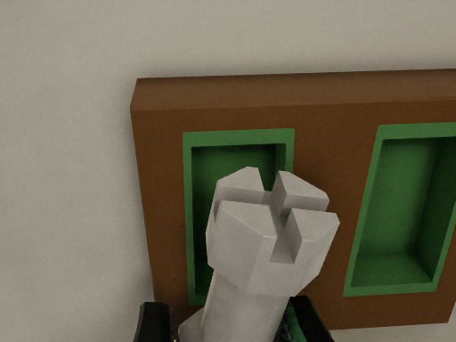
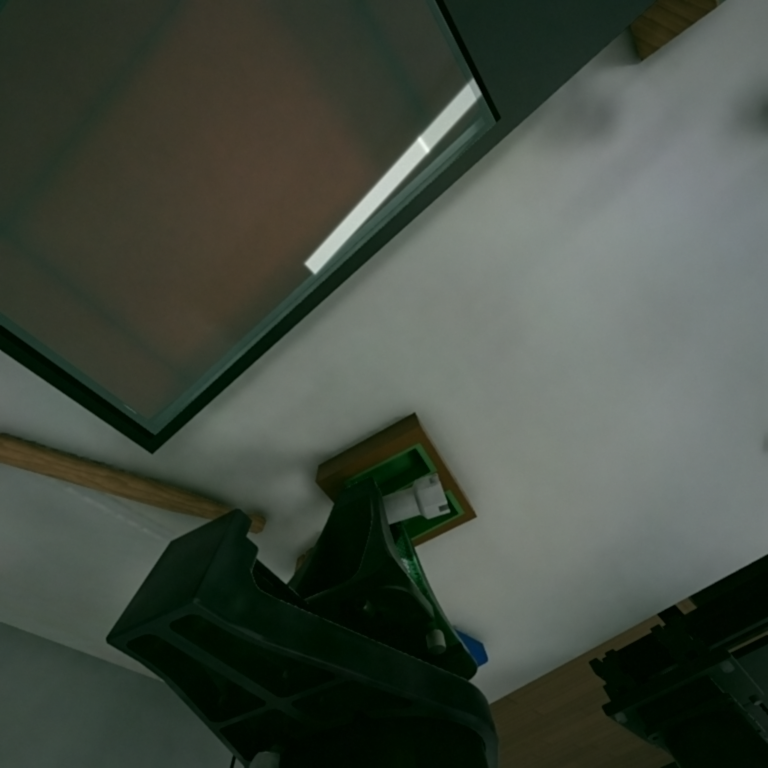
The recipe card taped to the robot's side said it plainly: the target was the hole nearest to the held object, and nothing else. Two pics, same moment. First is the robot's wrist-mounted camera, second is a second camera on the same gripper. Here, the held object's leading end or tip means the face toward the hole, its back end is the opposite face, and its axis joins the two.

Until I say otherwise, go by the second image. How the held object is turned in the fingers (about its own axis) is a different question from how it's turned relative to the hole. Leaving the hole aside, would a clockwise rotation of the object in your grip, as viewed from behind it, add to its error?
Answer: Yes

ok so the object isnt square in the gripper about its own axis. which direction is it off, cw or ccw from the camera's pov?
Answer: cw

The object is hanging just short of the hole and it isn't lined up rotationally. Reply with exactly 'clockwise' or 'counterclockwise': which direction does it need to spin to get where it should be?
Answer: counterclockwise

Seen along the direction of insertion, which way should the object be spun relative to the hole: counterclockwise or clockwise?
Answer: It should be spun counterclockwise.

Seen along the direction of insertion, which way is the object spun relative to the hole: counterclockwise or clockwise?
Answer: It's spun clockwise.

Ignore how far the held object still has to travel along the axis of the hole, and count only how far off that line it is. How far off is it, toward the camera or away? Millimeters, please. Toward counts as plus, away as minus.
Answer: +2.4 mm

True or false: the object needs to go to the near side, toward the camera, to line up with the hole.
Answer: False

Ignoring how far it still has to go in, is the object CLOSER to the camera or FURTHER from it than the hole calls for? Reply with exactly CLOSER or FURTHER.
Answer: CLOSER

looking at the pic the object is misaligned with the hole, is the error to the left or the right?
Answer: to the right

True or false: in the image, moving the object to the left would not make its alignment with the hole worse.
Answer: True

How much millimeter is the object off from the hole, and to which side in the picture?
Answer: 4.1 mm to the right
